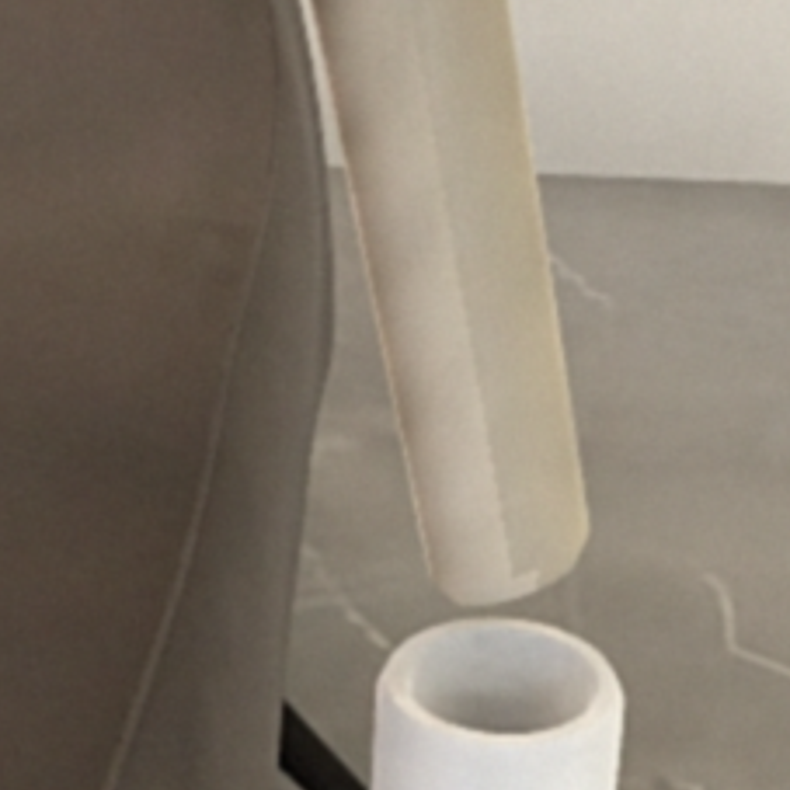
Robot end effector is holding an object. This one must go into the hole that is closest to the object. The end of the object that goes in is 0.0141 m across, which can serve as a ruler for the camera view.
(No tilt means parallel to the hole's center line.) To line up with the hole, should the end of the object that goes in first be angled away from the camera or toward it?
away

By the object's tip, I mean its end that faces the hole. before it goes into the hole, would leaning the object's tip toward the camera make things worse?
yes

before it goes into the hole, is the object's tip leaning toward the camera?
yes

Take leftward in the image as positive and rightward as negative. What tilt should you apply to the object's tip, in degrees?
16°
